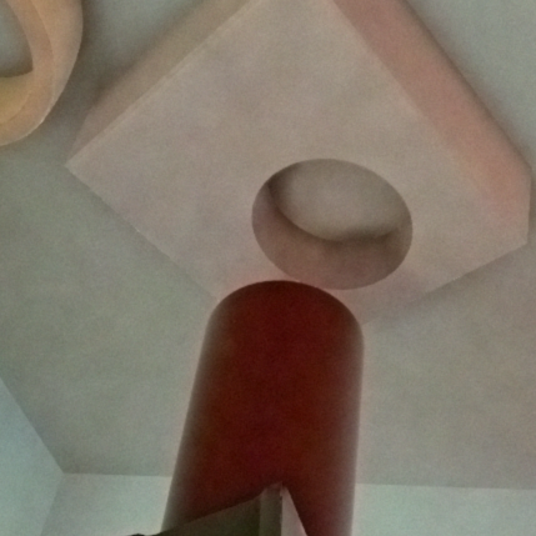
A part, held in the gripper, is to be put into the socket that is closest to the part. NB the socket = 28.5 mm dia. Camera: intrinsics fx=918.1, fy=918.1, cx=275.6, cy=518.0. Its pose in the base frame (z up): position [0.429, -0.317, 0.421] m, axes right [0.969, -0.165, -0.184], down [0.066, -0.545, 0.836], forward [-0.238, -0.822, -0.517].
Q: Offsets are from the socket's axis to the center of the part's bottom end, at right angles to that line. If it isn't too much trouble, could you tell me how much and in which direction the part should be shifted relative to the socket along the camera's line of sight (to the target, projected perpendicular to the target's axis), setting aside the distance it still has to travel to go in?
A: 6.7 mm toward the camera

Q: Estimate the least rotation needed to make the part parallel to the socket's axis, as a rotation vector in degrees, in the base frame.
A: [4, -5, 0]

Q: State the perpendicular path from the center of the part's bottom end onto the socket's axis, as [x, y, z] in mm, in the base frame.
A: [5.2, 5.4, 0.0]

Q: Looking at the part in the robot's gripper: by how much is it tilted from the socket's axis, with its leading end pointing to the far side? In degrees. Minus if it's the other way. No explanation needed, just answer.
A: 5.5

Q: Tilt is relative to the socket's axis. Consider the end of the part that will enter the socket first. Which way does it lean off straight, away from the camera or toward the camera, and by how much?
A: Away from the camera, 5.5°

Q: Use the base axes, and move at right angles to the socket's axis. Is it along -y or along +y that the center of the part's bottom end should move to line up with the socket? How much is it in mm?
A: 5.4 mm +y

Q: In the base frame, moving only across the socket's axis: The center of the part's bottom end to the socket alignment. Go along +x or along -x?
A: +x

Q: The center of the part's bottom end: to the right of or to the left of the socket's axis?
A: Left

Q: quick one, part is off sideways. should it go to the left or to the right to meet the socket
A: to the right

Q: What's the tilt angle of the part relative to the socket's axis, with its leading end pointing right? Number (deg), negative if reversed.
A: -3.8

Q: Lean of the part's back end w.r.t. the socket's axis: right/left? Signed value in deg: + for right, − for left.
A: 3.8
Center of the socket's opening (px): (331, 228)
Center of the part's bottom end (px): (284, 342)
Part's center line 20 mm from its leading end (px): (272, 430)
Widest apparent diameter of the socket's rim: 162 px
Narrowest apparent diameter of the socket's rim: 128 px
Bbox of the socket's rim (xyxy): [251, 159, 412, 289]
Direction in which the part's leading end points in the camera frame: [0.11, -0.80, 0.59]
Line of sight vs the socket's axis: 41.1°
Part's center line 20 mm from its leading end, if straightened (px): (262, 435)
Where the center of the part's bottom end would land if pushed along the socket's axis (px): (306, 253)
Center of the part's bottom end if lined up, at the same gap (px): (310, 320)
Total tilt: 6.7°
